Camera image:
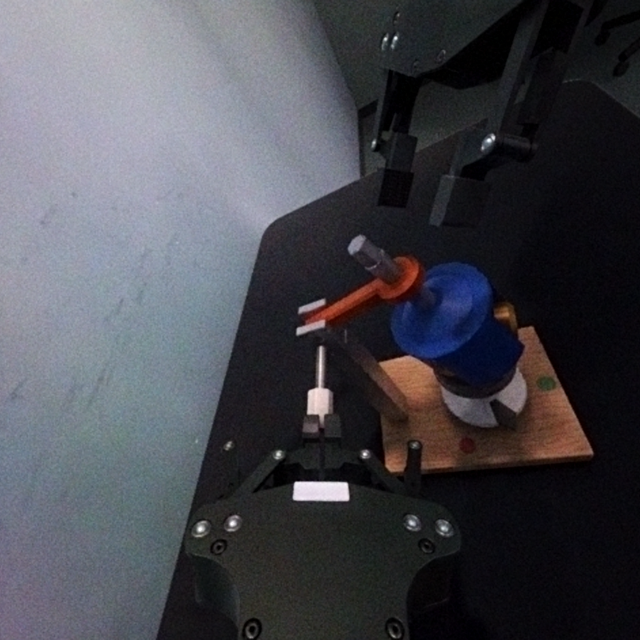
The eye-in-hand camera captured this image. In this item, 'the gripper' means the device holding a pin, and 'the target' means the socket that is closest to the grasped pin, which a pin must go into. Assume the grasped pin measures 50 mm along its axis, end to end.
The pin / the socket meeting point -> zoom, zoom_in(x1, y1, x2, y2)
zoom_in(270, 320, 370, 420)
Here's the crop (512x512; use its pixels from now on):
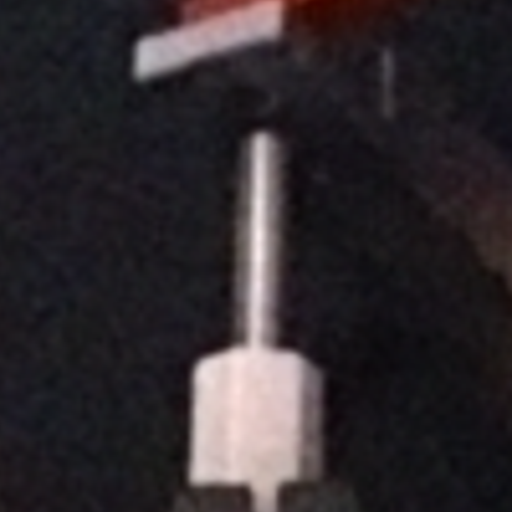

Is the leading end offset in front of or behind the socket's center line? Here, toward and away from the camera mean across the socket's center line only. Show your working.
Leading end at (265, 138), socket at (247, 99)
Gap along the axis ≈ 2.8 mm
Pushed straight in, it lands at (266, 119)
Its miss has a component of 18.5 px away from the viewer
Scale that way ≈ 4.53 px/mm
Offset = 18.5 / 4.53 = 4.1 mm
Answer: Behind

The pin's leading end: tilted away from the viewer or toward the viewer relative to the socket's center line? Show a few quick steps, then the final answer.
If it were straight, the pin would be seen about 58° from end-on
It's seen about 66° from end-on
Its tail end leans 66 - 58 = 8° away from the viewer, so its leading end points toward the viewer
Answer: Toward
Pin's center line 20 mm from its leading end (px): (261, 297)
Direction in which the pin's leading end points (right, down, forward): [0.03, -0.87, 0.49]
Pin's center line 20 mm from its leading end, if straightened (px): (260, 287)
